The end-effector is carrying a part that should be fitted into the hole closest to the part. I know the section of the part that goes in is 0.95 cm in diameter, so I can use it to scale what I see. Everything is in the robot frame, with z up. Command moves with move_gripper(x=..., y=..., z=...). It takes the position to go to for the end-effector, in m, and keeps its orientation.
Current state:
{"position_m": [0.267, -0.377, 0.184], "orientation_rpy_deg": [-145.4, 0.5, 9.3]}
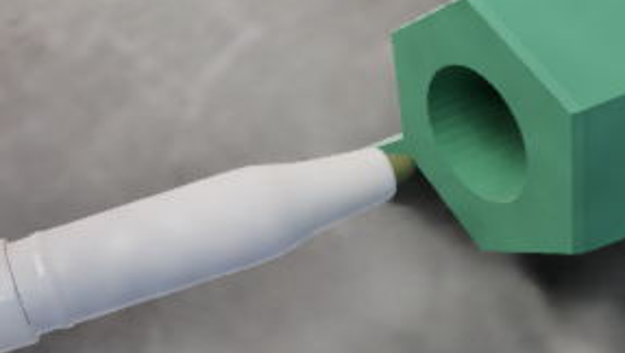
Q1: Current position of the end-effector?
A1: [0.267, -0.377, 0.184]
